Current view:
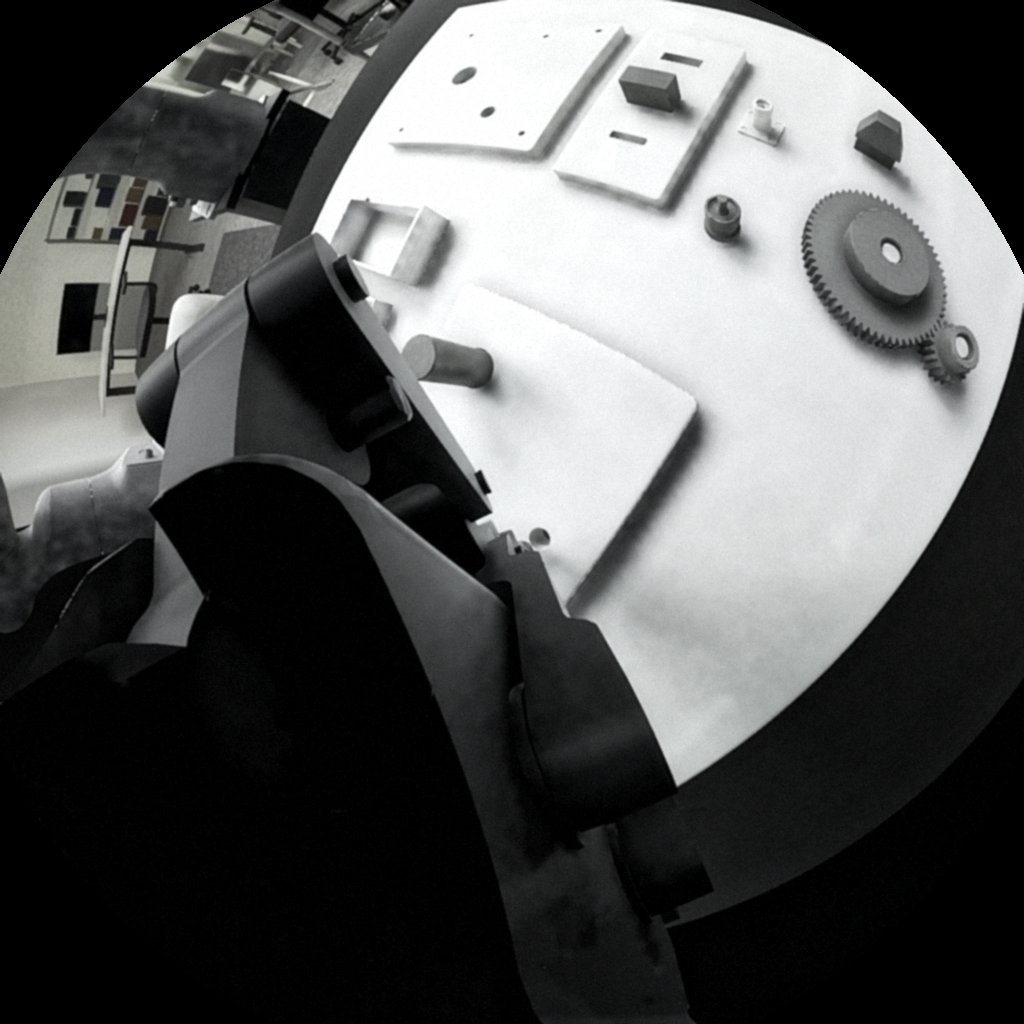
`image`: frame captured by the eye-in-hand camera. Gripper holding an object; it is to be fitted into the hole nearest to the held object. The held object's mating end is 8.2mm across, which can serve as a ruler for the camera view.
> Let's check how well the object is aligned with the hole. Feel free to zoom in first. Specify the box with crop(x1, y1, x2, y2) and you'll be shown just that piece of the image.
crop(490, 490, 590, 590)
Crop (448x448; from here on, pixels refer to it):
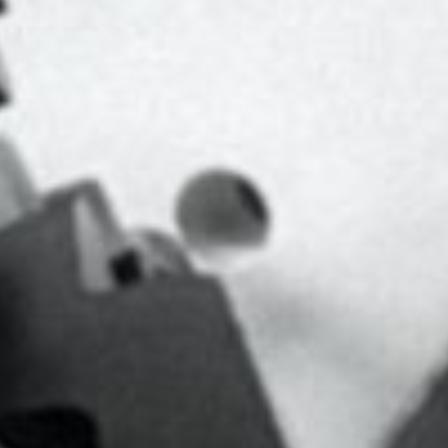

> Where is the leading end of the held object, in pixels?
(149, 270)

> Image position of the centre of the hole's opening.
(221, 219)

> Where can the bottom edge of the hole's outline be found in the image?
(220, 269)

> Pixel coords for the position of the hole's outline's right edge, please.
(270, 226)

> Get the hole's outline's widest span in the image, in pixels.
104 px

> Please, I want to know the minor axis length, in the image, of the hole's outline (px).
90 px

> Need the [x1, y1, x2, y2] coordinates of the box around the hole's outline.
[174, 169, 269, 269]

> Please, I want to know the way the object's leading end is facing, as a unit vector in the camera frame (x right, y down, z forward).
[0.30, -0.27, 0.92]

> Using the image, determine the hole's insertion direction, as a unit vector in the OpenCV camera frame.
[0.46, -0.20, 0.87]

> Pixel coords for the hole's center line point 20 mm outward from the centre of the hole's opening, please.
(118, 286)

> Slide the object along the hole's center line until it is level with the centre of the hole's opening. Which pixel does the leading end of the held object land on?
(192, 241)

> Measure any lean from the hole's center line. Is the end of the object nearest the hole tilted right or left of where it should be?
left

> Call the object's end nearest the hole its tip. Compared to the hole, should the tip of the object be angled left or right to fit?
Right.

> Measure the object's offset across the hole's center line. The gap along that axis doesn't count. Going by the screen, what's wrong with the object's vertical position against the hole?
It's low
